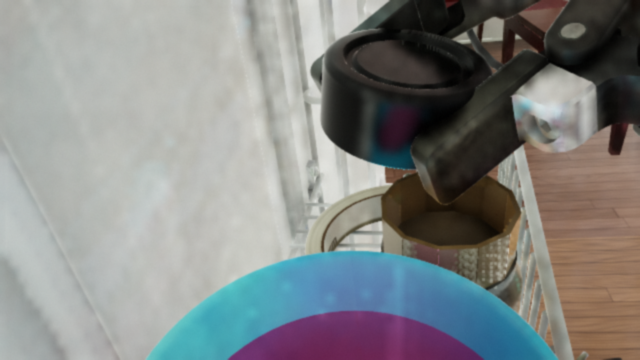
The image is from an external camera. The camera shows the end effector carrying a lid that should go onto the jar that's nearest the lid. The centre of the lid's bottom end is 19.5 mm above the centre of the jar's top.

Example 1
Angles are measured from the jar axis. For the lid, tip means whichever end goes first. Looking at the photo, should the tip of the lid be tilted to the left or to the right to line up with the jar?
To the right.

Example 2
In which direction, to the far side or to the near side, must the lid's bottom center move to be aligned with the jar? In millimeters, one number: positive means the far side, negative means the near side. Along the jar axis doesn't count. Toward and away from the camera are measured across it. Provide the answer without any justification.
-11.5

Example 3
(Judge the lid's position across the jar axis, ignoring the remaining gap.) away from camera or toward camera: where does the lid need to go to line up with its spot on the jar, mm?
toward camera, 11.5 mm

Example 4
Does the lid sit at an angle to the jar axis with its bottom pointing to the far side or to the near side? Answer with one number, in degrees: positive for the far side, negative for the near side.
+2

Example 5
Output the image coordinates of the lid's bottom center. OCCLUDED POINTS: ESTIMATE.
[397, 123]

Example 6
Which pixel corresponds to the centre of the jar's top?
[448, 204]

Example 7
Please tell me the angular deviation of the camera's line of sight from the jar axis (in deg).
53°

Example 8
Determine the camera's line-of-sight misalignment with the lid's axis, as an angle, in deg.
60°

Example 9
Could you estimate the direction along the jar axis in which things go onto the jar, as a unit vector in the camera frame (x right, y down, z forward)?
[0.12, 0.82, 0.55]

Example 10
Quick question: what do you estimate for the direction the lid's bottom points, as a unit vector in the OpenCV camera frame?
[-0.05, 0.79, 0.61]
